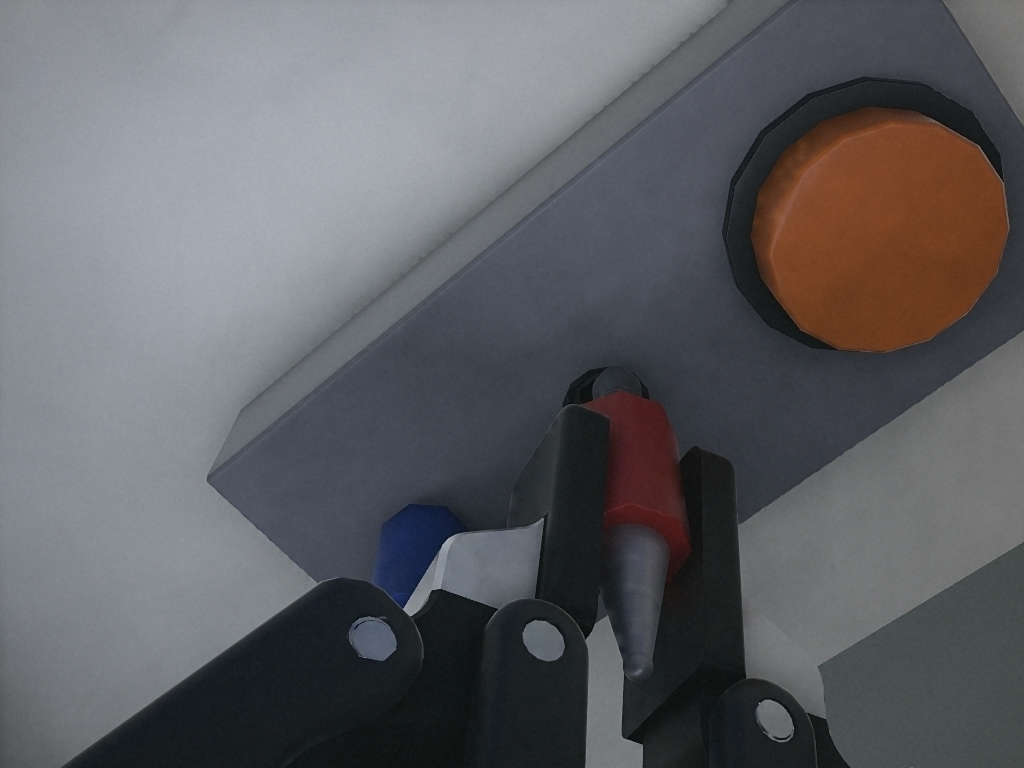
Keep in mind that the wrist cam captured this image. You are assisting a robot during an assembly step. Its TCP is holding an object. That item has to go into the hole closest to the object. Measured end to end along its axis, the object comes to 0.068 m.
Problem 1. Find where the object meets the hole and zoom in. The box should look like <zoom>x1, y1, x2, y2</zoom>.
<zoom>530, 290, 750, 510</zoom>
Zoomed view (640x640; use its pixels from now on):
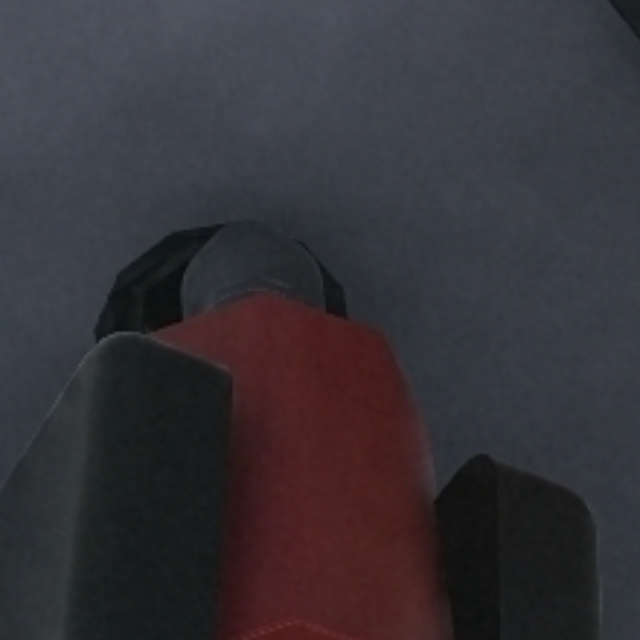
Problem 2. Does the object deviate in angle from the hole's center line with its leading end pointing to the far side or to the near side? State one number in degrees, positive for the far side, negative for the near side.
-7
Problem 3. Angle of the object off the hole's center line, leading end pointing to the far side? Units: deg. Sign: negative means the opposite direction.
-7
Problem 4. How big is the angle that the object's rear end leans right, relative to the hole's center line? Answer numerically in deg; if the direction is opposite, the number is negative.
-5
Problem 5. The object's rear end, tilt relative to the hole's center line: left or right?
Left
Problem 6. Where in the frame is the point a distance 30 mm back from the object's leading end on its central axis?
(273, 562)
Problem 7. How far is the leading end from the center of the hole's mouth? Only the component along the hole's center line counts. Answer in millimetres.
3.1 mm
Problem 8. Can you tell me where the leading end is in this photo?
(249, 254)
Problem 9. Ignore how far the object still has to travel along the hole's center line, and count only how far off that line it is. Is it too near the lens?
Yes
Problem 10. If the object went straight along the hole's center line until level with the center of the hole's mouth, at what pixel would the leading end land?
(244, 233)
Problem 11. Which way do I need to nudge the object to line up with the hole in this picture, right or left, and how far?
Left, 2.7 mm
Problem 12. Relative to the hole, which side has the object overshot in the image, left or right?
Right
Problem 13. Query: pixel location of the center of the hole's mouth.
(223, 340)
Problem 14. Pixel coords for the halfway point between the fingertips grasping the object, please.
(268, 520)
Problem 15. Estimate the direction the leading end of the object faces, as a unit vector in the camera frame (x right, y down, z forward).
[0.04, -0.52, 0.86]
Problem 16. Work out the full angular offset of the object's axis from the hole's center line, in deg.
8°
